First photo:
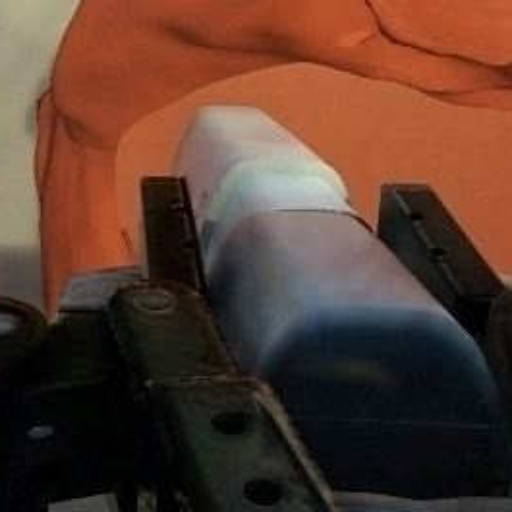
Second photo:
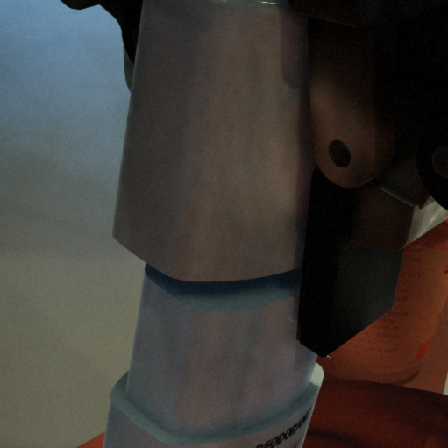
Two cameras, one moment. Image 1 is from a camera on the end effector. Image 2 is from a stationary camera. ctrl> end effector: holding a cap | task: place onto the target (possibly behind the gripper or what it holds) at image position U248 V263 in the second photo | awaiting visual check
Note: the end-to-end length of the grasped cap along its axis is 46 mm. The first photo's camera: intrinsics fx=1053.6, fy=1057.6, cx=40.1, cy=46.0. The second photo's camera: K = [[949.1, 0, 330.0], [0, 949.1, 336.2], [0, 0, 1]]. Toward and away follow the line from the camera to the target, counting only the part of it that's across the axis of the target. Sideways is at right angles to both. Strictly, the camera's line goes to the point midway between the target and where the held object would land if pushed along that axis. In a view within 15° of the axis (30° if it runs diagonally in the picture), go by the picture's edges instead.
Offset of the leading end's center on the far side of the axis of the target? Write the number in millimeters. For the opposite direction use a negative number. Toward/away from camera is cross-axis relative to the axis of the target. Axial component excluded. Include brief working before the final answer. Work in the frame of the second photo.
The second photo: leading end at (235, 229), target at (248, 263)
The first photo: leading end at (292, 361), target at (307, 338)
Let g be the gap along the axis, d the offset away from the second photo's camera, and s the offset to the right in the second photo
s ≈ -3.5 mm
In the second photo it looks 5.3 mm out along the axis: 0.88 g + 0.47 d + 0.01 s = 5.3
In the first photo it looks 1.8 mm out along the axis: 0.38 g - 0.92 d - 0.14 s = 1.8
Solving: g = 5.6 mm, d = 0.9 mm
So: 0.9
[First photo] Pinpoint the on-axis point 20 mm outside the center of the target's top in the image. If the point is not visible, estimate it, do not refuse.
(337, 391)
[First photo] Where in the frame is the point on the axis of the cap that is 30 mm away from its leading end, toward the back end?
(339, 456)
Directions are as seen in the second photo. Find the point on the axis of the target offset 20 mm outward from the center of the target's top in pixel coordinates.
(269, 161)
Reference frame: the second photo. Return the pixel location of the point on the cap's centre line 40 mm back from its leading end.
(281, 5)
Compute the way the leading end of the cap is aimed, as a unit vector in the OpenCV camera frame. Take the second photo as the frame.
[-0.23, 0.82, 0.52]
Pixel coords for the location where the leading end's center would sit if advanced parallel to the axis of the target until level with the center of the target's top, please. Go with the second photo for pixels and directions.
(229, 256)
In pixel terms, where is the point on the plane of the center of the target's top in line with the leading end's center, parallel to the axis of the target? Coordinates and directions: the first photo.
(285, 347)
